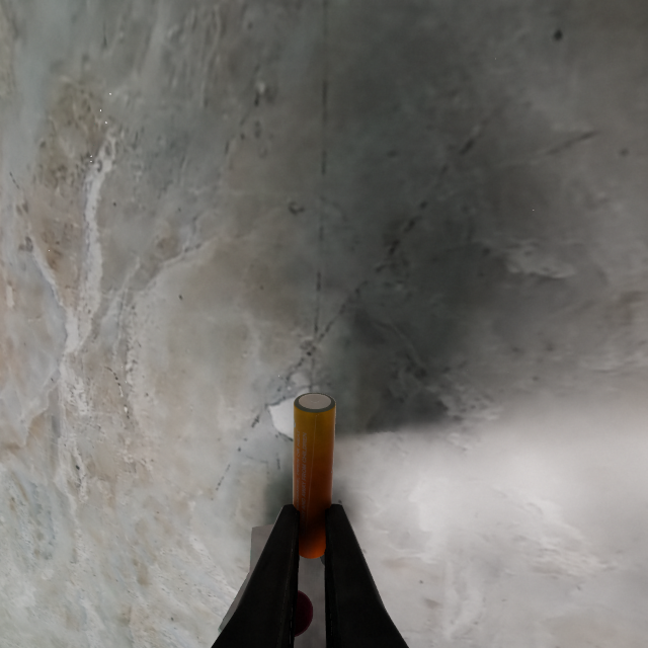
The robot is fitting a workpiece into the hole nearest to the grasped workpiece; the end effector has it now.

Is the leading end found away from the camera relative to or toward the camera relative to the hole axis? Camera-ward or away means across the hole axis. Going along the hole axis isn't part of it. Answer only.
Away
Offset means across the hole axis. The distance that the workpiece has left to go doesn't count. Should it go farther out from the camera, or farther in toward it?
Farther in toward the camera, 3.3 mm.
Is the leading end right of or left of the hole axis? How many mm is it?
Right, 5.3 mm
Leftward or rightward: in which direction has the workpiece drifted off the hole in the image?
Rightward
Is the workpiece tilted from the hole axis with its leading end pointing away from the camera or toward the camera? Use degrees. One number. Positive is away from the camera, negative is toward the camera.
-1
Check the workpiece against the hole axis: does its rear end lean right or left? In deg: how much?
0 degrees
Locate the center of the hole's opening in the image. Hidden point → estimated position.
(290, 612)
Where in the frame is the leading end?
(311, 546)
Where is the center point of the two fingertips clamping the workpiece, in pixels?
(312, 530)
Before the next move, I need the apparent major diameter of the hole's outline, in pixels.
45 px
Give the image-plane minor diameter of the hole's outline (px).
41 px
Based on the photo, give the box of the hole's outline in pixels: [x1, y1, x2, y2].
[269, 591, 311, 635]
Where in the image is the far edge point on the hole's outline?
(291, 591)
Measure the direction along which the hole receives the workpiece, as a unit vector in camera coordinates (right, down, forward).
[-0.04, 0.96, 0.27]
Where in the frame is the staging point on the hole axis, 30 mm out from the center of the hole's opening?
(291, 526)
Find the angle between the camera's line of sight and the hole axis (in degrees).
35 degrees
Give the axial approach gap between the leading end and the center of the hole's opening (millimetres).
19.7 mm
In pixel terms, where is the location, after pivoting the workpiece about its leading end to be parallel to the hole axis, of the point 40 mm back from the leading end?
(315, 416)
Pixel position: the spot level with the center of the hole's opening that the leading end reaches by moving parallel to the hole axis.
(309, 599)
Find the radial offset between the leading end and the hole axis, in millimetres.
6.2 mm
